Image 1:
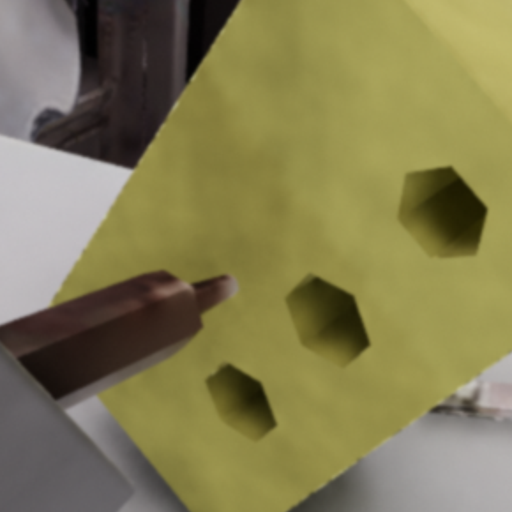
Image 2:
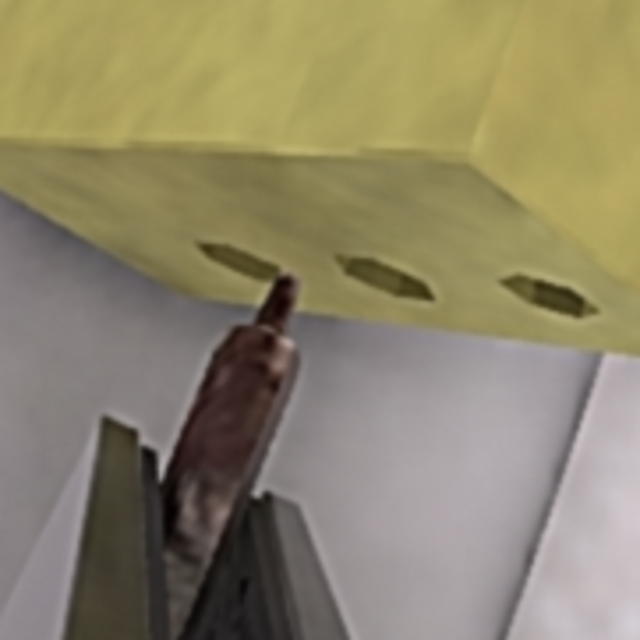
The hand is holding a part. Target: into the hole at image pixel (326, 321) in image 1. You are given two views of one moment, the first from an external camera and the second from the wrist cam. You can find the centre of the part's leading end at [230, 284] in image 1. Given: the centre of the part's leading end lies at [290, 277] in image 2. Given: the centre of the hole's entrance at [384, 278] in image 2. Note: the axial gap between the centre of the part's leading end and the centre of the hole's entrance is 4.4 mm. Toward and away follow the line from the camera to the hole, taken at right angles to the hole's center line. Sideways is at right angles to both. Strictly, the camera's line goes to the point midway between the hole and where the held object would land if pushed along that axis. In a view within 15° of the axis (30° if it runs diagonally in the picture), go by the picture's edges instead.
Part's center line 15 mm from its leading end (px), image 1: [94, 342]
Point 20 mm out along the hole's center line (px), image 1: [172, 440]
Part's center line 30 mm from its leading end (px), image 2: [175, 564]
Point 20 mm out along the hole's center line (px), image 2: [314, 467]
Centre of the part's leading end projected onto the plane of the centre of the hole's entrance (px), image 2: [306, 236]
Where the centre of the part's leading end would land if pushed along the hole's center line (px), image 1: [260, 266]

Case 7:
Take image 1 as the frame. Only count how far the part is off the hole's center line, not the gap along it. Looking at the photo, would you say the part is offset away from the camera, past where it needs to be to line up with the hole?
Yes

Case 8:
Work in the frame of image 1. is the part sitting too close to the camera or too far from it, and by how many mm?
too far from the camera, 3.8 mm

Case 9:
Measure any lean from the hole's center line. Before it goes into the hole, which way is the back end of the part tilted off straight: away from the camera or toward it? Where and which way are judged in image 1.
The back end is tilted 3.9° toward the camera.

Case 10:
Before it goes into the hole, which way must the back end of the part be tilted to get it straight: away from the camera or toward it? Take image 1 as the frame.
The back end must be tilted 3.9° away from the camera.

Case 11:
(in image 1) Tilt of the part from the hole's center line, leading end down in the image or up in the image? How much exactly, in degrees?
Down, 6.2°

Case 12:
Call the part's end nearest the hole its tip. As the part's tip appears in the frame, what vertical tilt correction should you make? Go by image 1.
Tip tilted up
